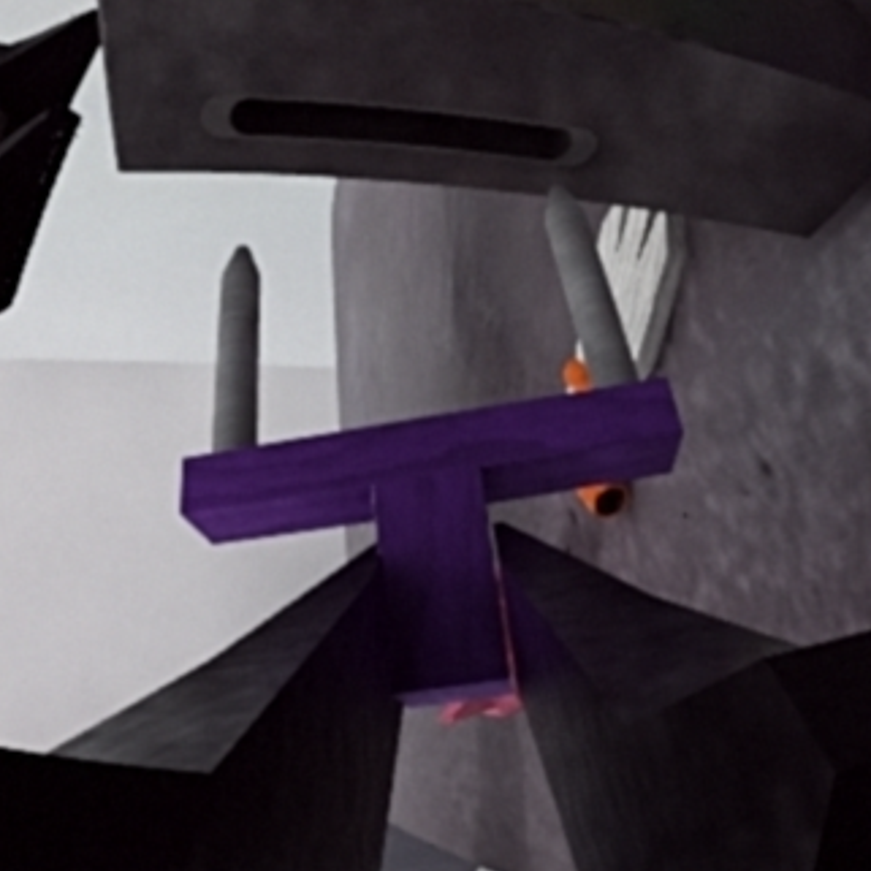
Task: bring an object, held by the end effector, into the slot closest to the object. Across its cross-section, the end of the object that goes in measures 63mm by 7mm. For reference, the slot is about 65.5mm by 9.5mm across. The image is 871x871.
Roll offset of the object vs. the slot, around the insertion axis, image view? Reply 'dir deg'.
ccw 21
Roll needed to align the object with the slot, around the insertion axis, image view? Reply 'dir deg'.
cw 21
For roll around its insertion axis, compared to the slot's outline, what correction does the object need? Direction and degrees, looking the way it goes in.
Clockwise 21°
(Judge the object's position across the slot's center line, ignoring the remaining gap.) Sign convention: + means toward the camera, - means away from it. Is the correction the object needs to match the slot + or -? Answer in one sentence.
The correction is +.
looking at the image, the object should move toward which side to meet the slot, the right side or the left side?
the right side
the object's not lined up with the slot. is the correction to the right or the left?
to the right
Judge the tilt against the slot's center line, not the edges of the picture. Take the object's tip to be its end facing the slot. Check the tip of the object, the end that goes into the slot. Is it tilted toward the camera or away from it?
Away from it
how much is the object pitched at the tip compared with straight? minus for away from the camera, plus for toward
-8°
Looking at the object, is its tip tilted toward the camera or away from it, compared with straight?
away
